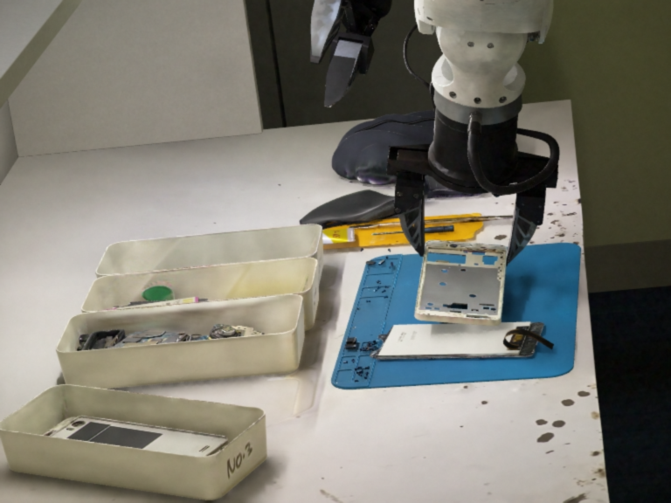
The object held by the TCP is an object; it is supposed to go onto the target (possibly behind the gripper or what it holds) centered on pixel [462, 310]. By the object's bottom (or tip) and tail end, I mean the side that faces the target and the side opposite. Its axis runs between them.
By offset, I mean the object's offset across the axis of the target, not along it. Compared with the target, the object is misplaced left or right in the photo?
Right
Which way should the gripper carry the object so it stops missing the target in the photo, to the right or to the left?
It should carry it to the left.
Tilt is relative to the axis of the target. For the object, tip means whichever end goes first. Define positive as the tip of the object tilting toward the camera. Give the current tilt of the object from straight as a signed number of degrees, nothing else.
-6.0
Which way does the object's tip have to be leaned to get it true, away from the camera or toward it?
Toward
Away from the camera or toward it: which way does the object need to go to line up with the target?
toward
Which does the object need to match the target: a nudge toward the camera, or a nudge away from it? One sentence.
It needs a nudge toward the camera.
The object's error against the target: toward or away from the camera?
Away
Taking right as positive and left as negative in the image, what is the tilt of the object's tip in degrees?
-8.7°
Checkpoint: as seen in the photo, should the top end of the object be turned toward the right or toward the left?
left
